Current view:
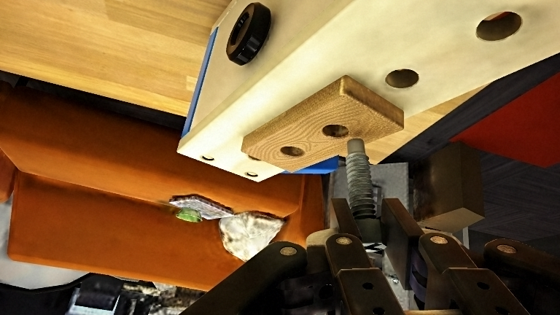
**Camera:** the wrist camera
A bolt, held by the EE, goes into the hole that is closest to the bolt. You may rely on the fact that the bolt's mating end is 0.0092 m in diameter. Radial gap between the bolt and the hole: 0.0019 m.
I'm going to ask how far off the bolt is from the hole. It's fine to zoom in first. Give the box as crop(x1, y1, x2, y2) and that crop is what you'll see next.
crop(290, 90, 400, 200)
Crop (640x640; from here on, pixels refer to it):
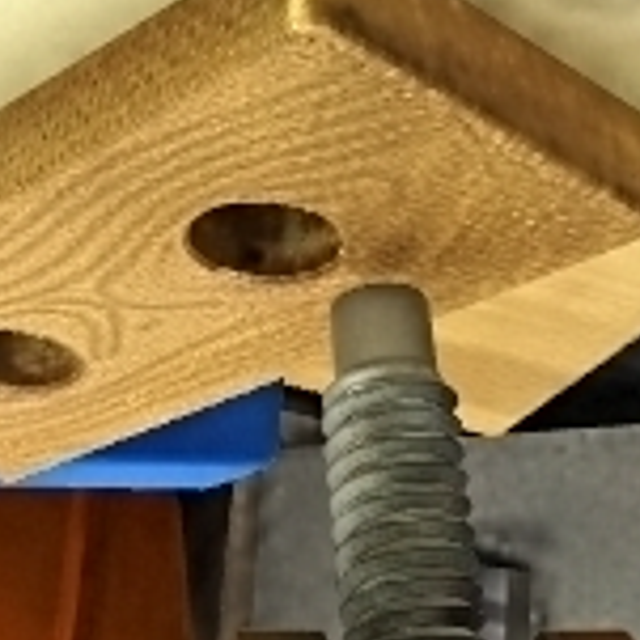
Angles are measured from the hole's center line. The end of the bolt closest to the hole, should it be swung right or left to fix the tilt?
It should be swung right.
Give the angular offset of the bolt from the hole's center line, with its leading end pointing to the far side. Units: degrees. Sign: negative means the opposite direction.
2
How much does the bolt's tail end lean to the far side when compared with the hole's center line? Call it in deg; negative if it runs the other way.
-2
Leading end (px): (378,303)
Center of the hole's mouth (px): (264,244)
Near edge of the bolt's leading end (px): (381,278)
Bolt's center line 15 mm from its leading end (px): (395,463)
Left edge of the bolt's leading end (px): (327,306)
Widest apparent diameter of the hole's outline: 155 px
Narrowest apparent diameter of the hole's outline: 75 px
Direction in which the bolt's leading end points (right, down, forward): [0.00, -0.89, 0.46]
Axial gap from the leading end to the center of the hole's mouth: 4.4 mm
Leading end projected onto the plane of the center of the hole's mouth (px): (381,258)
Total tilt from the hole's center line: 9°
